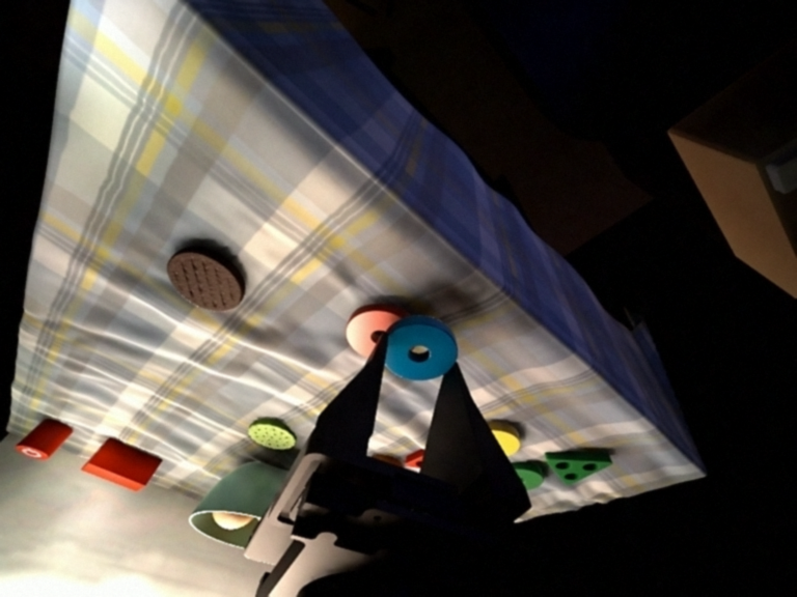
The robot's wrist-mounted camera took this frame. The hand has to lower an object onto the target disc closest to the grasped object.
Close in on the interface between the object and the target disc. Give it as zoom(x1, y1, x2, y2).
zoom(290, 230, 550, 490)
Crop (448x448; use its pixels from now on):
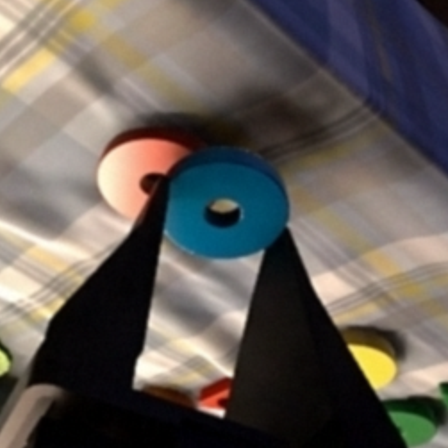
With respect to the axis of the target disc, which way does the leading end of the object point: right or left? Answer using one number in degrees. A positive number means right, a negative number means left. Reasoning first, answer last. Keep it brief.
Leading end at (222, 197)
10 mm back along its center line: (222, 217)
If it were straight, that would be at (221, 219)
The difference has a component of 0.9 px right
At about 2.98 px/mm, that's 0.9 / 2.98 = 0.3 mm
Its tail end leans asin(0.3 / 10) = 2° that way, so its leading end points left
So: -2
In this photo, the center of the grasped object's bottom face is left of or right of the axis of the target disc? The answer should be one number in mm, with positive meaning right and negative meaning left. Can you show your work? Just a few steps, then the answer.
Leading end at (222, 197), target disc at (157, 185)
Gap along the axis ≈ 6.2 mm
Pushed straight on, it lands at (223, 185)
Its miss has a component of 65.7 px right
Scale that way ≈ 2.76 px/mm
Offset = 65.7 / 2.76 = 23.8 mm
So: +23.8
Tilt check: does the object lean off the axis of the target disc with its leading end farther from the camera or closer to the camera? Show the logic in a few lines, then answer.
If it were straight, the object would be seen about 46° from end-on
It's seen about 42° from end-on
Its tail end leans 46 - 42 = 4° closer to the camera, so its leading end points farther from the camera
So: Farther
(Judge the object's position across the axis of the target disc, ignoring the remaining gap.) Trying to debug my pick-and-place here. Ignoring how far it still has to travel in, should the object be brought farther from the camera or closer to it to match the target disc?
Farther
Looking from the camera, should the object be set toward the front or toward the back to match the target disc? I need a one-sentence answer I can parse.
It should be set toward the back.
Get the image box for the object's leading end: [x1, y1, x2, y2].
[158, 146, 287, 243]
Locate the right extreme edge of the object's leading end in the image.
(286, 205)
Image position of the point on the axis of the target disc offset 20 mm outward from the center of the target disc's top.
(148, 227)
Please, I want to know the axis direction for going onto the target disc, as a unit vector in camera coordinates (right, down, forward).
[0.10, -0.61, 0.78]
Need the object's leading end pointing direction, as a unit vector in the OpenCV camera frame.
[0.06, -0.55, 0.83]
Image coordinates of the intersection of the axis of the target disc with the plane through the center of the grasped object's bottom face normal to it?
(154, 197)
